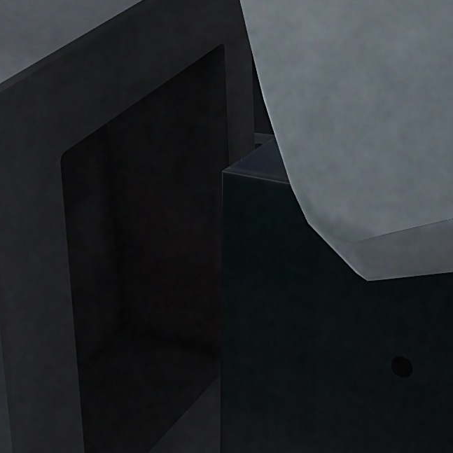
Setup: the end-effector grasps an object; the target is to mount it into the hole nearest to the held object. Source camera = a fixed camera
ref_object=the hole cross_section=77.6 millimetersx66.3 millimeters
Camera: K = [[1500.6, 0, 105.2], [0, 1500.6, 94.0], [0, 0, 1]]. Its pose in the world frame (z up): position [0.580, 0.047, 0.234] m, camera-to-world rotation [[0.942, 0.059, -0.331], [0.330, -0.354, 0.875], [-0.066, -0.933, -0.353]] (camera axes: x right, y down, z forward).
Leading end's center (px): x=288, y=295
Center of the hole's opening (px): x=159, y=268
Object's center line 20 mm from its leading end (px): x=383, y=316
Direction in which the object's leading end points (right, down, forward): [-0.86, -0.14, 0.50]
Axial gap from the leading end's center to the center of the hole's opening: 26.4 mm
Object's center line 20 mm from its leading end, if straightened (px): x=383, y=315
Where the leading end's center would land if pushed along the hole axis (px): x=172, y=271
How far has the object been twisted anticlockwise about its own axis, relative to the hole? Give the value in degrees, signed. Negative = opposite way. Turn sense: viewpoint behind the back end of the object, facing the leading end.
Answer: -5
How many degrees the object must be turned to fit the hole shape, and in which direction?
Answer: 5° counterclockwise
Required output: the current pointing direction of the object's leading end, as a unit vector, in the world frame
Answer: [-0.98, 0.20, 0.01]
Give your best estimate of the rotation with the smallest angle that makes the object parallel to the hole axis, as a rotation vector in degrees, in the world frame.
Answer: [0, 0, 0]
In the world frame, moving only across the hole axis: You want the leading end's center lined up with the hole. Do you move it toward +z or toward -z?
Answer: +z
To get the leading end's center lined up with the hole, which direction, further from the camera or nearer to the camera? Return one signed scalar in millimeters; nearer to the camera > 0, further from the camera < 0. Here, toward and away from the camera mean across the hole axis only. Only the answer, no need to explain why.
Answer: +6.3
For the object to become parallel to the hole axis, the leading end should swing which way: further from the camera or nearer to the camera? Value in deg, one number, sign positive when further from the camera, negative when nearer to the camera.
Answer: 0
